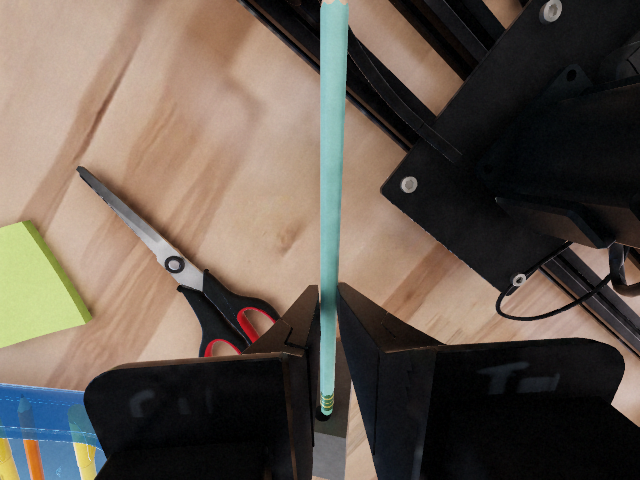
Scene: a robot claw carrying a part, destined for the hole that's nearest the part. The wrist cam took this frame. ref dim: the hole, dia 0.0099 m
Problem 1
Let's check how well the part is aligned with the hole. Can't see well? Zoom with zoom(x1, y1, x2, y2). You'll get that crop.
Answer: zoom(260, 360, 360, 460)
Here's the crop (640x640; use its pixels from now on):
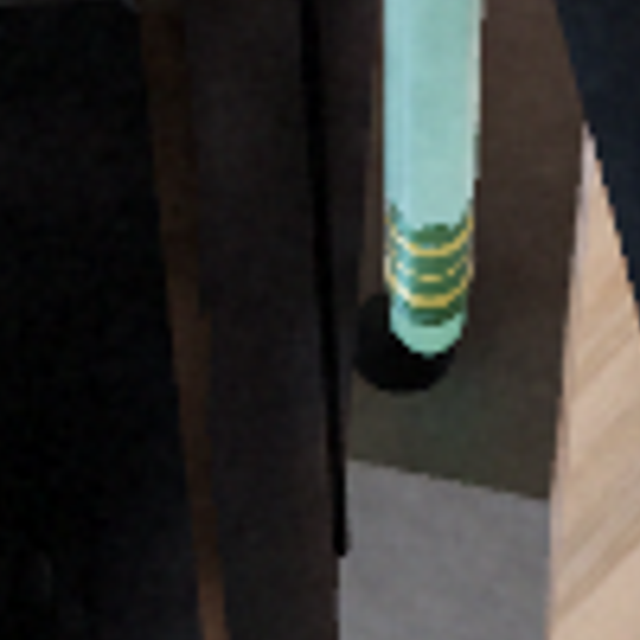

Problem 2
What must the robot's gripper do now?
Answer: Swing the part's back end 9° farther from the camera, pivoting on its leading end. Move the part 2.3 mm left. Then push it straight in.

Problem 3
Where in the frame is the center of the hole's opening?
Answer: (402, 339)

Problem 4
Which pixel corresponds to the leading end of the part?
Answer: (427, 321)

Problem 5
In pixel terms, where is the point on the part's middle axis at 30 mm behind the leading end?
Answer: (432, 102)

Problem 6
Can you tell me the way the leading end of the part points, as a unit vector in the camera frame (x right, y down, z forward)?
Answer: [0.00, 0.90, 0.44]

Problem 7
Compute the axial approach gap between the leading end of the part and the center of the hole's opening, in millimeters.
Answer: 2.8 mm

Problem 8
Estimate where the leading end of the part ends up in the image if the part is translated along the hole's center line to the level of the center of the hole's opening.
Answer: (427, 344)

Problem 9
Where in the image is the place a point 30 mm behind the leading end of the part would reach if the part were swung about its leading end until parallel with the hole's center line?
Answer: (430, 53)

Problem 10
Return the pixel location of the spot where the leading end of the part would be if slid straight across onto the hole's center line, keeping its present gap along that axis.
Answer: (402, 316)
